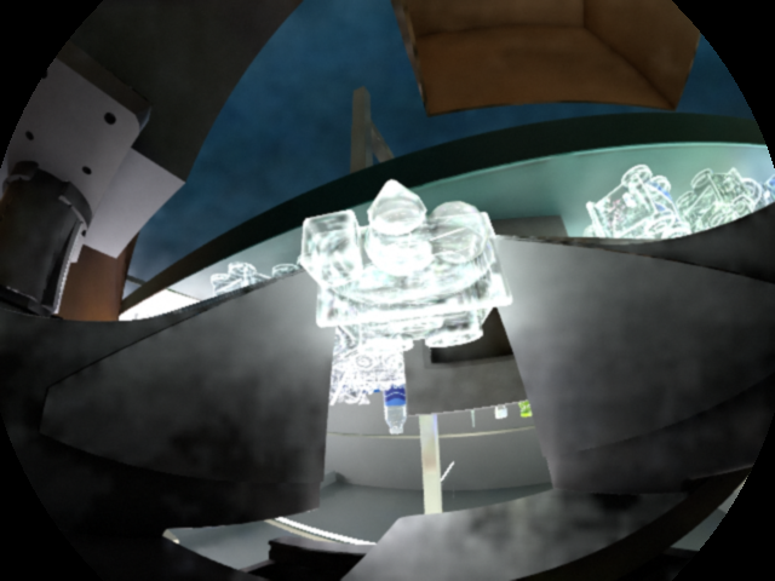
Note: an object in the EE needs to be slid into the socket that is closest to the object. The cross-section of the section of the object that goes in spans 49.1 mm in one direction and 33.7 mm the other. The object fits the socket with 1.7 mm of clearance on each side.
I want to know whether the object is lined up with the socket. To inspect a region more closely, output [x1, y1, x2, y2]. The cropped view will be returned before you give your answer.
[210, 110, 590, 490]
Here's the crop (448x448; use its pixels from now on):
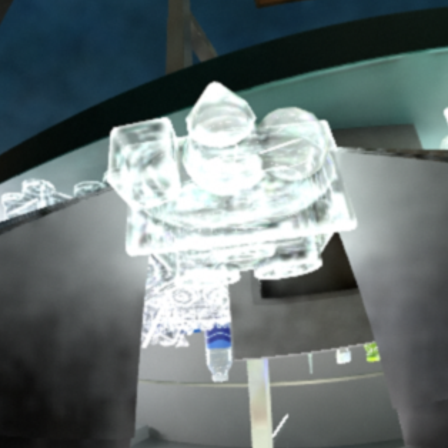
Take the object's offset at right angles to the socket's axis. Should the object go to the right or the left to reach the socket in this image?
The right
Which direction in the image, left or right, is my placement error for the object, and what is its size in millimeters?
Left, 30 mm
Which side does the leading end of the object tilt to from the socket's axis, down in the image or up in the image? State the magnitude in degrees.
down, 4 deg
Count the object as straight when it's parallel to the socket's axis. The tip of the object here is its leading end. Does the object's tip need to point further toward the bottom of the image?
No
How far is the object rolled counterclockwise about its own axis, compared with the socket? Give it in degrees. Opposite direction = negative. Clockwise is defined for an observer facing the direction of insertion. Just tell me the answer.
2
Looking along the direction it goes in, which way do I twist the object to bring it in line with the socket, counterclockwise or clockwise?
Twist it 2° clockwise.
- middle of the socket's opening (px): (316, 251)
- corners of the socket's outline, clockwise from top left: (252, 218), (364, 204), (378, 284), (261, 300)
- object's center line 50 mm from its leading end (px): (226, 171)
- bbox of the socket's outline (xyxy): [252, 204, 378, 300]
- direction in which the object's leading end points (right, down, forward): [0.17, 0.39, 0.90]
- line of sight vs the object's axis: 19 deg
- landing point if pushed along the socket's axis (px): (247, 253)
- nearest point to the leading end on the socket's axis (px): (325, 237)
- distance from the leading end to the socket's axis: 30 mm
